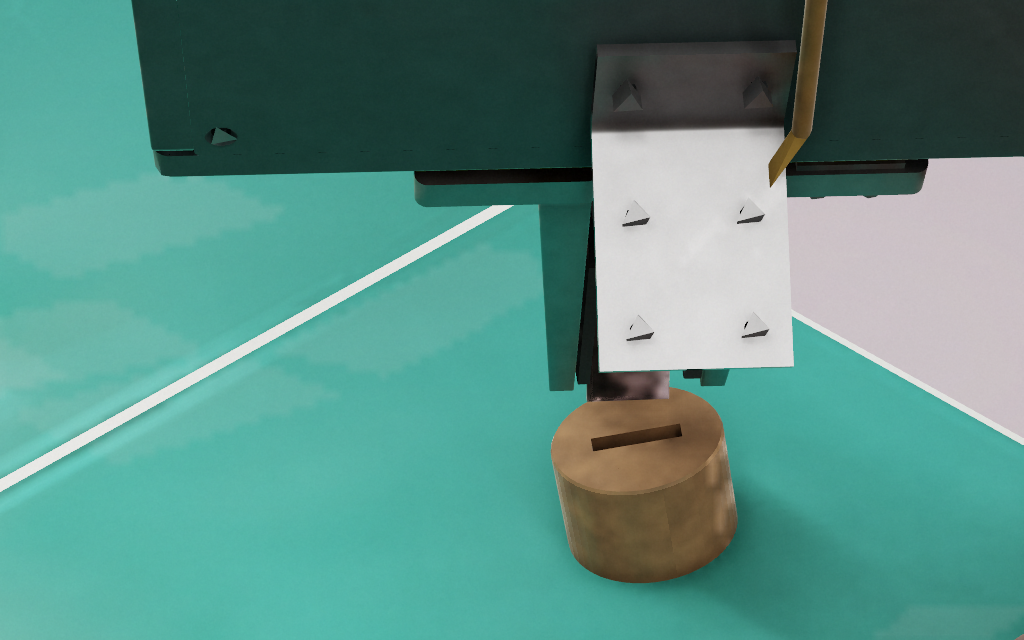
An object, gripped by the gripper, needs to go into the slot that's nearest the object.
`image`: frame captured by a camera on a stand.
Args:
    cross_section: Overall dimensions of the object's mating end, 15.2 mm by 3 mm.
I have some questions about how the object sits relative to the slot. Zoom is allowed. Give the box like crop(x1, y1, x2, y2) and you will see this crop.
crop(530, 330, 700, 500)
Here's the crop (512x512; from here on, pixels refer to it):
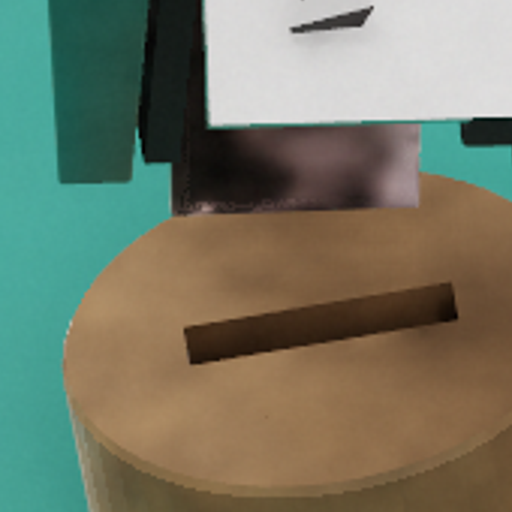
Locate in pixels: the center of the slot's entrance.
(320, 323)
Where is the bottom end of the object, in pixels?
(293, 202)
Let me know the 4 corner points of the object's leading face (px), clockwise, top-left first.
(167, 194), (414, 185), (419, 210), (171, 219)
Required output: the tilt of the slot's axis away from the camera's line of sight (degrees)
53°
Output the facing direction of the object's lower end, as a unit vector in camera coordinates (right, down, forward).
[0.01, 0.89, 0.46]
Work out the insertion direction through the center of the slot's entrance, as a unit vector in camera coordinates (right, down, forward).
[0.16, 0.81, 0.56]
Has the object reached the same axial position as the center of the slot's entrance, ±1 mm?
no
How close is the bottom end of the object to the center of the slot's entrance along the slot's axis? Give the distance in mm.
5 mm
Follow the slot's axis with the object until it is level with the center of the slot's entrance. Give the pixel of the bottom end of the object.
(305, 272)
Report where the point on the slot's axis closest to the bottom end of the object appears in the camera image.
(308, 253)
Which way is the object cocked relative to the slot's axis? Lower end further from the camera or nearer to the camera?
nearer
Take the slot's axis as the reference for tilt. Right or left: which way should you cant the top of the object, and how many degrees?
Left, 9 degrees
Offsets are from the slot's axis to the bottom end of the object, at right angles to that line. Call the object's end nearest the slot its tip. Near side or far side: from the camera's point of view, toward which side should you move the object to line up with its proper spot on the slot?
Near side
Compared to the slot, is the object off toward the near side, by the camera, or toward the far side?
Toward the far side, 5 mm.
